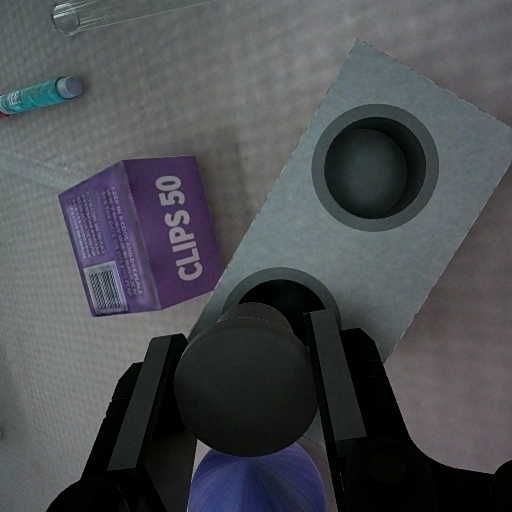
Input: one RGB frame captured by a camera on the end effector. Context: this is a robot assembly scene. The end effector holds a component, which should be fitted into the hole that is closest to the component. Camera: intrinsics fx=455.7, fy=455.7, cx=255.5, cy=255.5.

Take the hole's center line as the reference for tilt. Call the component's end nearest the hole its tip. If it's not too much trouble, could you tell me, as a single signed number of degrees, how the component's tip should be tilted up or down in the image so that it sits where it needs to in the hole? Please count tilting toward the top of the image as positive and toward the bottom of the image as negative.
-9°

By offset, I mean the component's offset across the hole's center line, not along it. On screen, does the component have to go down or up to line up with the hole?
Up

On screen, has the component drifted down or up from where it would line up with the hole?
Down

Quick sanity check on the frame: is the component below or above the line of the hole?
Below

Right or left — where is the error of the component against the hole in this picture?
Left

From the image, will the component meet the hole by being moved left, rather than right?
No
